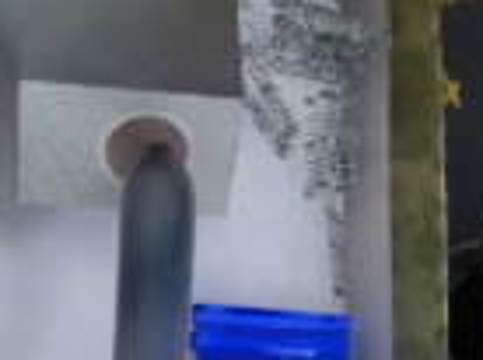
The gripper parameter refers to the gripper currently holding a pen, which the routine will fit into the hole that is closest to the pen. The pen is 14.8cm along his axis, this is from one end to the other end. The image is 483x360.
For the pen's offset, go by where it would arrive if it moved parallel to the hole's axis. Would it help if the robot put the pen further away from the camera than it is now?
Yes

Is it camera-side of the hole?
Yes.

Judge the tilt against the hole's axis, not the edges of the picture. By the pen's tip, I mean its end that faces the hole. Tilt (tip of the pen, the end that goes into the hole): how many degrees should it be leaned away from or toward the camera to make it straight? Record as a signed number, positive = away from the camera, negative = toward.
9°

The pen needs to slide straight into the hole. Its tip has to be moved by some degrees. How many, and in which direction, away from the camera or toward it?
9 degrees, away from the camera.

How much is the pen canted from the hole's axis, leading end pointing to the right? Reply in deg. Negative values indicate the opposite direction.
0

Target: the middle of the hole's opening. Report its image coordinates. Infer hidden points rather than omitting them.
[146, 152]

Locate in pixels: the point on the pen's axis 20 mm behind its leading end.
[156, 237]

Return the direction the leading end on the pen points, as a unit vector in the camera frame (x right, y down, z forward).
[-0.02, -0.74, 0.67]

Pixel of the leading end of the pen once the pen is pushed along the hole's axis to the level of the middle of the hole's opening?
[158, 122]
